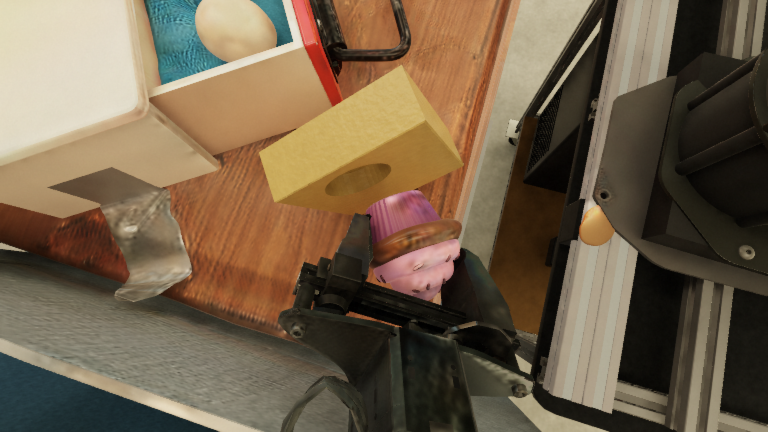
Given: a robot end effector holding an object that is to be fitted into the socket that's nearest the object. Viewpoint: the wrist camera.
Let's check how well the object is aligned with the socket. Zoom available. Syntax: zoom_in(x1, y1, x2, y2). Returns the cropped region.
zoom_in(240, 70, 490, 320)
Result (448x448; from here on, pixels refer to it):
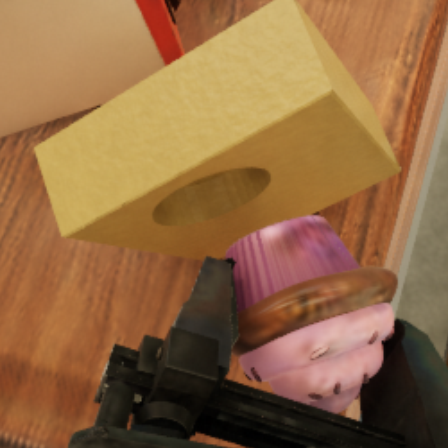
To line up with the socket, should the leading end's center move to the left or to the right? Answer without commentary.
left
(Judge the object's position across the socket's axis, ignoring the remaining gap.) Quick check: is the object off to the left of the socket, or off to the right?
It's off to the right.
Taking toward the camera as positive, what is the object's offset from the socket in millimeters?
13 mm
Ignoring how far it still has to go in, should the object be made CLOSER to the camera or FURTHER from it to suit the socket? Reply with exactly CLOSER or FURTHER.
FURTHER
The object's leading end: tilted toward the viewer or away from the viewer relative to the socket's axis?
toward
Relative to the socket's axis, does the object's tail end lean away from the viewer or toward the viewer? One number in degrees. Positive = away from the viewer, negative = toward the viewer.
2
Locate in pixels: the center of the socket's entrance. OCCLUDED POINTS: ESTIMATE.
(212, 198)
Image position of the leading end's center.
(274, 235)
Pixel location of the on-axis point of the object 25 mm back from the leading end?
(304, 316)
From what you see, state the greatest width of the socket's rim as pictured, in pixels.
126 px
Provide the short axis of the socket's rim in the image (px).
42 px
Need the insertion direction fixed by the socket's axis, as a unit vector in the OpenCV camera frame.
[-0.35, -0.91, 0.22]
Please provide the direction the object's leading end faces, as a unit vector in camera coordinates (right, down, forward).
[-0.33, -0.93, 0.18]
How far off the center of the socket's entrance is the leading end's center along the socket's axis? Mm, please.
22 mm
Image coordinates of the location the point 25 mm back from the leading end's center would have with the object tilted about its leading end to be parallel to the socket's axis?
(305, 315)
